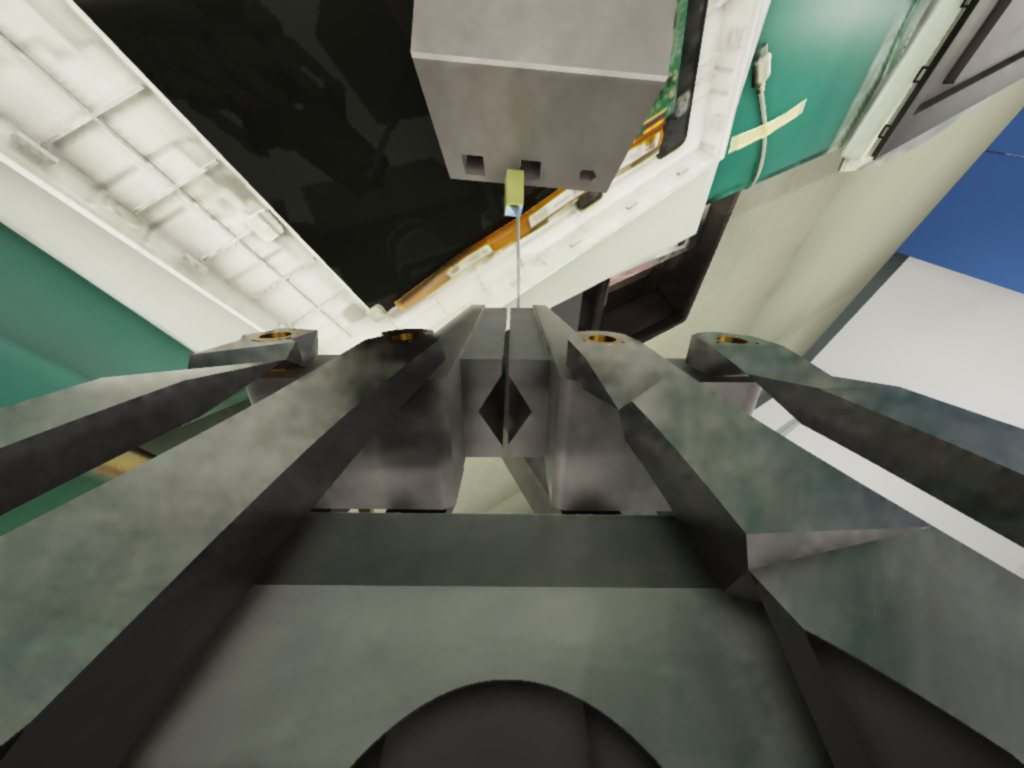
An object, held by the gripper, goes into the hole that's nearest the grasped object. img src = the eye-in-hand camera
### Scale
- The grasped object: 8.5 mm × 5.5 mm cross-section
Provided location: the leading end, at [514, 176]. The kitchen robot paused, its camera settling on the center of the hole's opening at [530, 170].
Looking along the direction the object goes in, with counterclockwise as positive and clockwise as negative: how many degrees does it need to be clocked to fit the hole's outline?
6.1°

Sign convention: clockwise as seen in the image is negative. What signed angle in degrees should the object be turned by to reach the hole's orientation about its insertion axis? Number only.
6.1

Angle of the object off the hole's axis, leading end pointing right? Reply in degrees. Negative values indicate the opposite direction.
-4.4

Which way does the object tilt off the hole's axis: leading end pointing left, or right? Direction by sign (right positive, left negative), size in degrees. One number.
-4.4
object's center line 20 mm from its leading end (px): [513, 237]
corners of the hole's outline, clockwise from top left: [520, 159], [541, 161], [539, 180], [519, 179]
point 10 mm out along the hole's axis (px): [527, 201]
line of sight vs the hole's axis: 58.0 degrees
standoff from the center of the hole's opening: 2 mm
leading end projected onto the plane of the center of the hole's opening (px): [514, 169]
